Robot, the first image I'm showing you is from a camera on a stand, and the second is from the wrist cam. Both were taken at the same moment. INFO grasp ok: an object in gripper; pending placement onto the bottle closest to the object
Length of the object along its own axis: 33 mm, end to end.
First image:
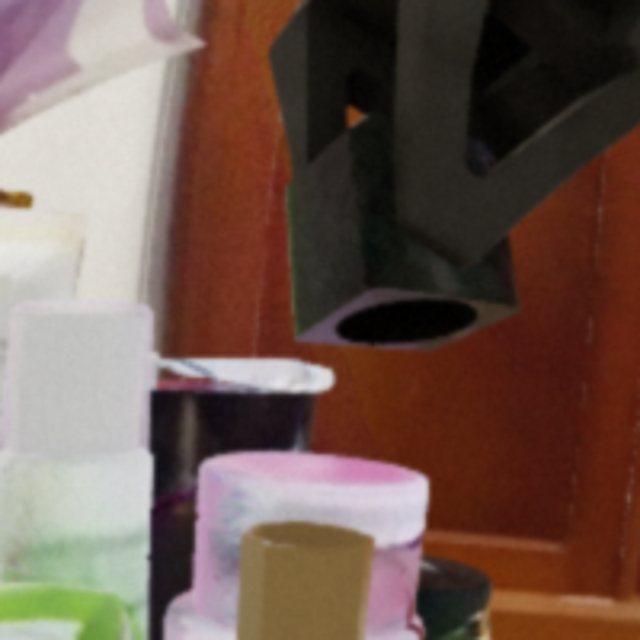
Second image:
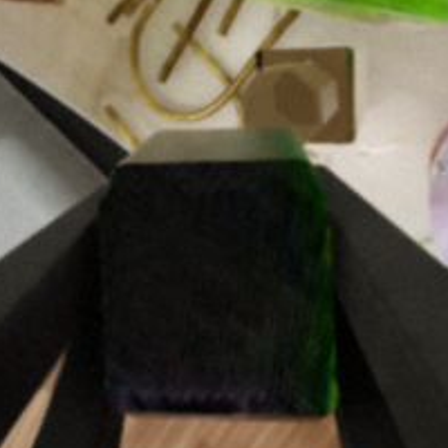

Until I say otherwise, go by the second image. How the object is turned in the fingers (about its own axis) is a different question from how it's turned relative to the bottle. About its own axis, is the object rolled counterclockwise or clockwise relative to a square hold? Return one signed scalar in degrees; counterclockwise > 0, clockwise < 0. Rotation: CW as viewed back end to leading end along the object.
-1
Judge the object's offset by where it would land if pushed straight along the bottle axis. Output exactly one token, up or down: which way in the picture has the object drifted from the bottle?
down
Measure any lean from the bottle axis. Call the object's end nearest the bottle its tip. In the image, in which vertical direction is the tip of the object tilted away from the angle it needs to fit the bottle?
Down
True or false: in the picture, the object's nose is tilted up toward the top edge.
False
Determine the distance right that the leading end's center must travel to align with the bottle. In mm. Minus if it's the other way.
1
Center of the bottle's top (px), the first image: (309, 535)
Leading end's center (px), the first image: (406, 323)
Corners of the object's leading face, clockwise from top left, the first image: (290, 341), (374, 286), (525, 309), (431, 351)
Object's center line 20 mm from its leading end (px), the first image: (396, 222)
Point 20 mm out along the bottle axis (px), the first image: (319, 420)
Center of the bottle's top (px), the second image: (280, 108)
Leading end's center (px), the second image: (224, 210)
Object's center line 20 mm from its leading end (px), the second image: (220, 254)
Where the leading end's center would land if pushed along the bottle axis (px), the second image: (276, 160)
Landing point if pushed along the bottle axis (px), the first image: (381, 534)
